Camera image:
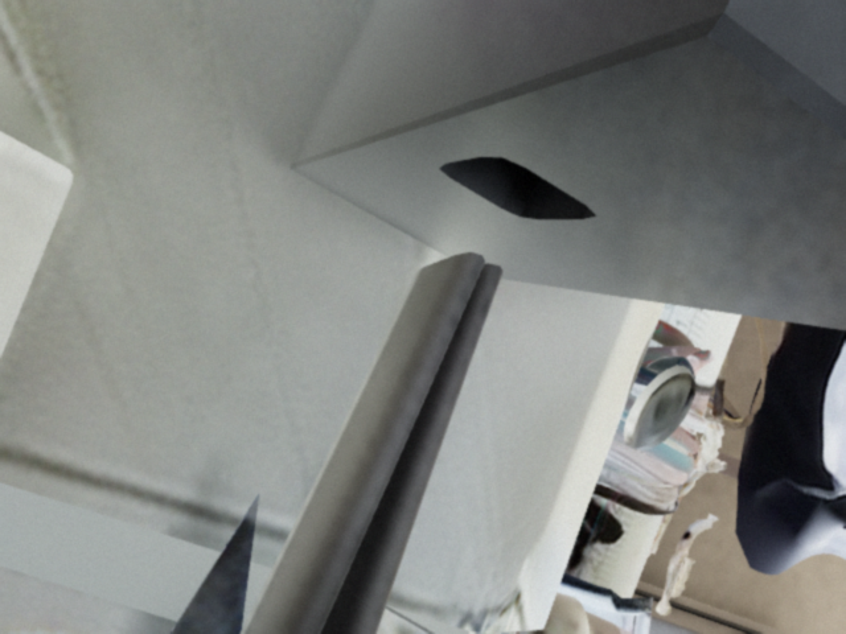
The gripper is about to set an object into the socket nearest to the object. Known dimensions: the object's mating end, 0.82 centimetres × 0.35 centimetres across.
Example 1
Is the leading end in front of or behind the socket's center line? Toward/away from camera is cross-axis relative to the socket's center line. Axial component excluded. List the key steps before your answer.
Leading end at [457, 271], socket at [512, 190]
Gap along the axis ≈ 7.6 mm
Pushed straight in, it lands at [514, 155]
Its miss has a component of 32.5 px toward the viewer
Scale that way ≈ 3.94 px/mm
Offset = 32.5 / 3.94 = 8.2 mm
Final answer: in front
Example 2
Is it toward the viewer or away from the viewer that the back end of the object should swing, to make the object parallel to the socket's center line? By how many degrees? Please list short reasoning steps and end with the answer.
If it were straight, the object would be seen about 83° from end-on
It's seen about 70° from end-on
Its back end leans 83 - 70 = 13° toward the viewer, so its leading end points away from the viewer
Final answer: 13 degrees away
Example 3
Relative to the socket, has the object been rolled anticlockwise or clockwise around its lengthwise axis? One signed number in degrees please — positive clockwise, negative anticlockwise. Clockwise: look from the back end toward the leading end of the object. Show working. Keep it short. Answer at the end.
Across its leading end, its midline runs from [437, 260] to [475, 282]
Matched to the socket, that would run from [437, 260] to [475, 282]
So it's rolled about 0°
Final answer: 0
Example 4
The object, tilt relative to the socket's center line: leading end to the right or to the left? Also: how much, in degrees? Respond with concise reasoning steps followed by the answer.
Leading end at [457, 271]
10 mm back along its center line: [390, 431]
If it were straight, that would be at [379, 428]
The difference has a component of 11.8 px to the right
At about 18.0 px/mm, that's 11.8 / 18.0 = 0.7 mm
Its back end leans asin(0.7 / 10) = 4° that way, so its leading end points to the left
Final answer: 4 degrees left
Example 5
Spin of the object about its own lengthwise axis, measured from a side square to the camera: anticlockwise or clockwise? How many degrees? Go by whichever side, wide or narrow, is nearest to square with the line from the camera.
21 degrees clockwise
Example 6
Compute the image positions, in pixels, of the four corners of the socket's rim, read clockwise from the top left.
[430, 166], [501, 153], [608, 219], [520, 219]
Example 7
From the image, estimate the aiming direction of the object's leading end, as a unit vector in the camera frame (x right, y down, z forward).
[0.37, -0.88, 0.28]
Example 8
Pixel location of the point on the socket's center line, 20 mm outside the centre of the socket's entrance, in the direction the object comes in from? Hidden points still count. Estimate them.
[379, 458]
